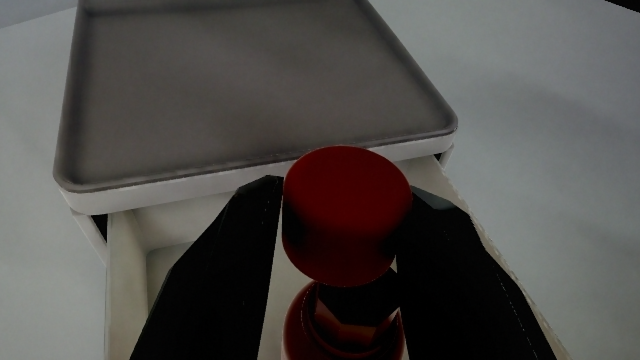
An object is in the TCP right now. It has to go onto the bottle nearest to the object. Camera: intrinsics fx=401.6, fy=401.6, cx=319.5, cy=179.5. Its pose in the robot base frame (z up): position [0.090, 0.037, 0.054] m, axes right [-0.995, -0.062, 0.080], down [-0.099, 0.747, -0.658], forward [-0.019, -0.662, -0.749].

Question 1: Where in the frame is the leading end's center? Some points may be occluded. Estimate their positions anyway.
[339, 237]

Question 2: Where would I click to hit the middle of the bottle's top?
[359, 285]

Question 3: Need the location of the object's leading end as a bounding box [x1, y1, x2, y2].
[281, 195, 396, 287]

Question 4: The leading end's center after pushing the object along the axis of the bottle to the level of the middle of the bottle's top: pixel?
[332, 268]

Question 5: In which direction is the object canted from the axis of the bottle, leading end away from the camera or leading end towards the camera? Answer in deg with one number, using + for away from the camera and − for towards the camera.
-4.8

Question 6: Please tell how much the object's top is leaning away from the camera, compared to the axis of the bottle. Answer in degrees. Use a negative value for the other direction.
4.8

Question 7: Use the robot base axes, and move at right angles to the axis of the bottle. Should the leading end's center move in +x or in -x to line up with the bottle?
-x

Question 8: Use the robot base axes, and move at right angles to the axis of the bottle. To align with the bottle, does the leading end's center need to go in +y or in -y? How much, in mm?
+y, 4.6 mm

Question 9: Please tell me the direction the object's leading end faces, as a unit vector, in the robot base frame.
[0.00, 0.09, -1.00]

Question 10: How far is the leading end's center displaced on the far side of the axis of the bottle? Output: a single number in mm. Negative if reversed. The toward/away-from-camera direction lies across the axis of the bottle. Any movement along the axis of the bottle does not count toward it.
2.7

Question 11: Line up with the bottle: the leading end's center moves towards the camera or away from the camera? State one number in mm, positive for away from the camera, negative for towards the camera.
-2.7

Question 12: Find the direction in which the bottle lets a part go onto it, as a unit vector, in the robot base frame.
[0.00, 0.00, -1.00]

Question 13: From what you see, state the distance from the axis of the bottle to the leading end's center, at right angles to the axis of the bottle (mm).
9.2 mm
